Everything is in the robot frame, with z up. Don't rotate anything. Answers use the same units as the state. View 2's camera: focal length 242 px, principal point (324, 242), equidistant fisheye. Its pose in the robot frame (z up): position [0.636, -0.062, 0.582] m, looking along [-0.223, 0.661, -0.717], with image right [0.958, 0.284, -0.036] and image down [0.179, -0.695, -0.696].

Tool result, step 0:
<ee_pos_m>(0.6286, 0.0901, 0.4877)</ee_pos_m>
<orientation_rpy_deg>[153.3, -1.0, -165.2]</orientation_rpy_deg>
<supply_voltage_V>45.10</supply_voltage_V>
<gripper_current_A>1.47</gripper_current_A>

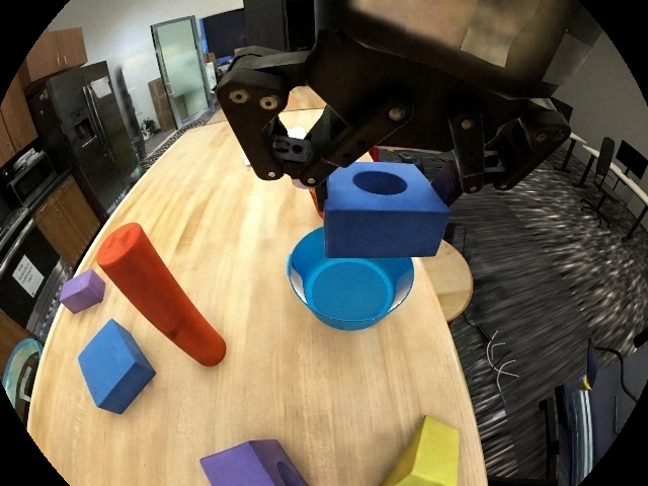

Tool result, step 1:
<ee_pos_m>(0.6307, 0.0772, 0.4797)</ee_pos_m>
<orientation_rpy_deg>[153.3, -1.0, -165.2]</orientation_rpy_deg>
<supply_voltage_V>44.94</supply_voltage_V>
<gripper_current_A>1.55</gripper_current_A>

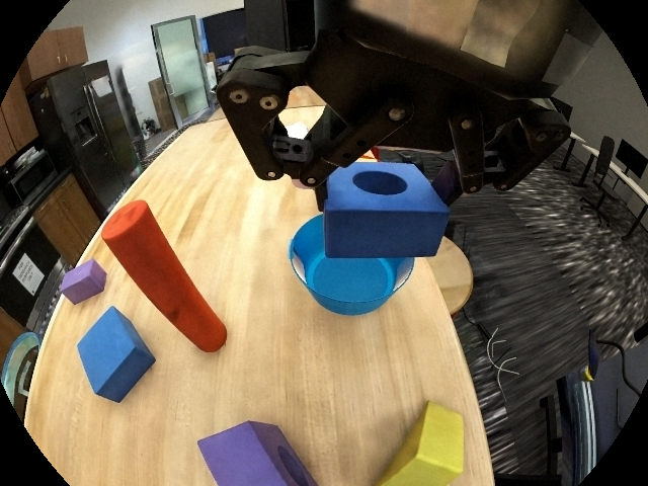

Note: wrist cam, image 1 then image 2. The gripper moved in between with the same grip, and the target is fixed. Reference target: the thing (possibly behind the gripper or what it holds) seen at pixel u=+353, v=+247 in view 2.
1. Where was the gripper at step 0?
(0.6286, 0.0901, 0.4877)
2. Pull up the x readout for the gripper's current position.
0.6307 m
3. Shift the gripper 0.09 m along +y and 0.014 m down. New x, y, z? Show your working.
Now at (0.6307, 0.0772, 0.4797)
Move by (0.0000, 0.0900, -0.0140)
x: 0.6307 + 0.0000 = 0.6307
y: 0.0772 + 0.0900 = 0.1672
z: 0.4797 - 0.0140 = 0.4657
=> (0.6307, 0.1672, 0.4657)
